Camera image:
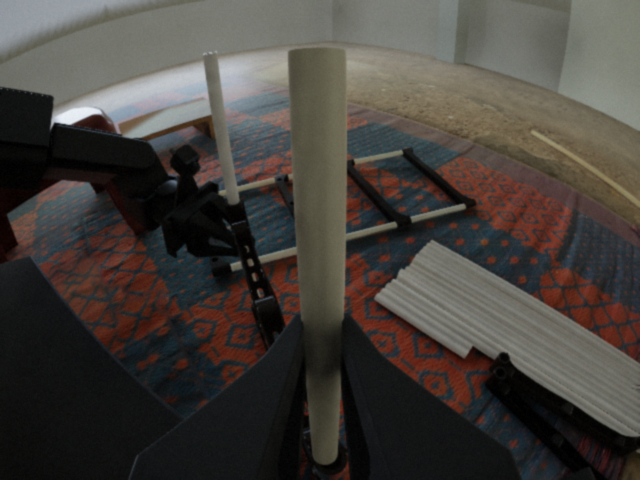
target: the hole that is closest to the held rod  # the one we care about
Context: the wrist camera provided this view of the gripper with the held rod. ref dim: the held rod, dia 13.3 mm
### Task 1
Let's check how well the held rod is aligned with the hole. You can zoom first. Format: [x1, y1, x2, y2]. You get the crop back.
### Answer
[280, 380, 380, 480]
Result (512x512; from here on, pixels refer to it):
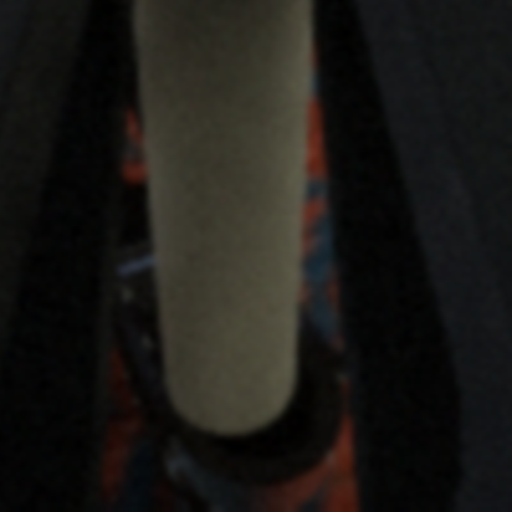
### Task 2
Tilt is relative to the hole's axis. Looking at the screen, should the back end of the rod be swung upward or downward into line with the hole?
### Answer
downward
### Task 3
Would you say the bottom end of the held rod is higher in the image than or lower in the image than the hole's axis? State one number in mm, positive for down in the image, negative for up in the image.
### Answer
-0.5
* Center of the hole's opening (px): (259, 405)
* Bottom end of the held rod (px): (230, 379)
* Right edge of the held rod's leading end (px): (294, 378)
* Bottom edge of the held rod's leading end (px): (230, 434)
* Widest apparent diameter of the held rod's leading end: 128 px
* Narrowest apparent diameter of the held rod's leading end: 107 px
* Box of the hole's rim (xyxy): [199, 351, 320, 460]
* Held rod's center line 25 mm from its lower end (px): (228, 274)
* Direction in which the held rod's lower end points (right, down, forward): [0.02, 0.89, 0.45]
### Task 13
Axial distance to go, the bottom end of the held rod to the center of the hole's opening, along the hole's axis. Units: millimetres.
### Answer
Can't tell exactly from nearly end-on: about 1 to 21 mm. A side view would settle it.
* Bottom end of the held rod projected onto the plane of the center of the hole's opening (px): (231, 401)
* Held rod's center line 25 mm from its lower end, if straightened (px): (227, 326)
